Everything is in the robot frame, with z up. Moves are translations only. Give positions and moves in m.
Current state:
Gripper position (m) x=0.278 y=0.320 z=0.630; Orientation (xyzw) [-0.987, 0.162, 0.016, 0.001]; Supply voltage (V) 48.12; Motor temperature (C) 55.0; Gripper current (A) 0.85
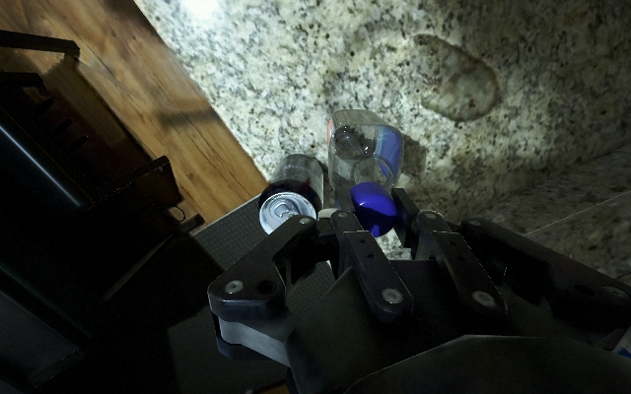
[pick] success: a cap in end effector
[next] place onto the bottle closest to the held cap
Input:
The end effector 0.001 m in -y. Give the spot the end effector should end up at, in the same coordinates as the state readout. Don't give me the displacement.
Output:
x=0.278 y=0.319 z=0.630
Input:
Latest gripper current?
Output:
0.85 A
